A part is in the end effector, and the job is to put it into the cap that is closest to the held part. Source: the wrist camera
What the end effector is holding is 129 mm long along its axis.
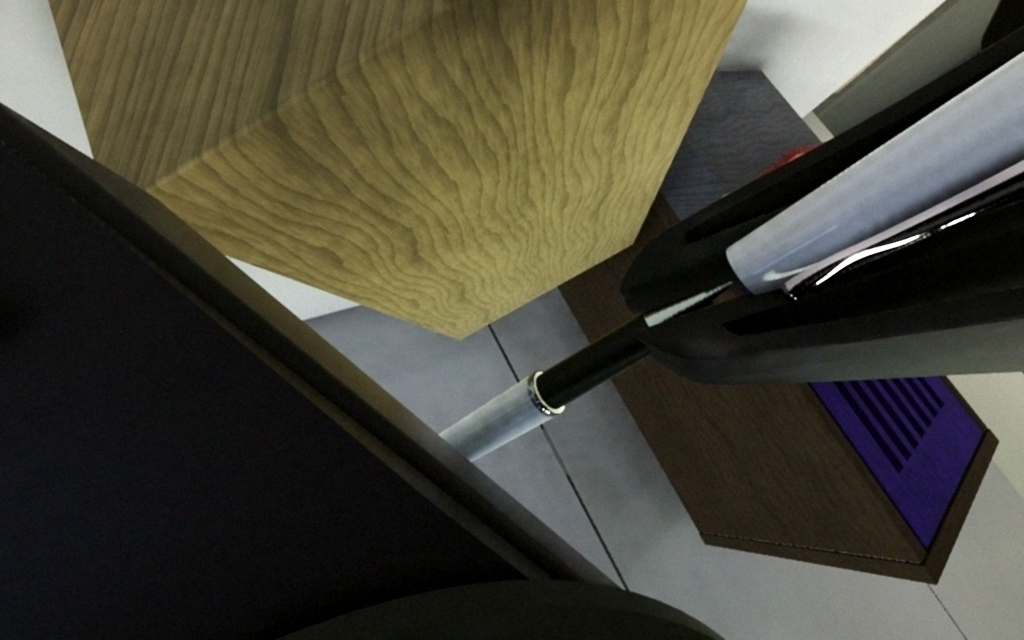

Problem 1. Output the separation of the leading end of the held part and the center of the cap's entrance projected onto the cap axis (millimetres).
2.1
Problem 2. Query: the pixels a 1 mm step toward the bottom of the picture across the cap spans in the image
7.3
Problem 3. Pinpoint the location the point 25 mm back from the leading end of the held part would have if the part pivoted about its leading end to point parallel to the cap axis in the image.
[610, 354]
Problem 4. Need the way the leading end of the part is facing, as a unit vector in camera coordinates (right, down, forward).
[0.69, -0.53, -0.49]
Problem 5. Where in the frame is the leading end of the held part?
[733, 282]
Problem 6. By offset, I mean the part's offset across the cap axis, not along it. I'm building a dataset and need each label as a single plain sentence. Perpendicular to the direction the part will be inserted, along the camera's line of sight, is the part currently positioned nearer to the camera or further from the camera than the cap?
It is positioned nearer to the camera.
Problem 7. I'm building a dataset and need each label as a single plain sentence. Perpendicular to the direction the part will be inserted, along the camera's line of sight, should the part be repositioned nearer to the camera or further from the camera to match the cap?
It should be repositioned further from the camera.
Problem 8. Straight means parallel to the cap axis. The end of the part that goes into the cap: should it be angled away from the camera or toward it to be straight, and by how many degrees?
Toward the camera, 16°
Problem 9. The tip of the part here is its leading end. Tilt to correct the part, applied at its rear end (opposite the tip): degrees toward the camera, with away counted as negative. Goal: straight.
-16°
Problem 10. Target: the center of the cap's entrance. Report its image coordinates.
[748, 273]
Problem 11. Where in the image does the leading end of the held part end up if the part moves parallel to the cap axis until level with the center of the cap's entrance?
[747, 274]
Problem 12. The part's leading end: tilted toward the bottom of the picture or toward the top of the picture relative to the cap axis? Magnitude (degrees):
0°
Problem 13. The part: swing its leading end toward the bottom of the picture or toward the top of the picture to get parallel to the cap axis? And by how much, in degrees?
0°
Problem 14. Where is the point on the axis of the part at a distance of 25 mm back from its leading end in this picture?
[594, 364]
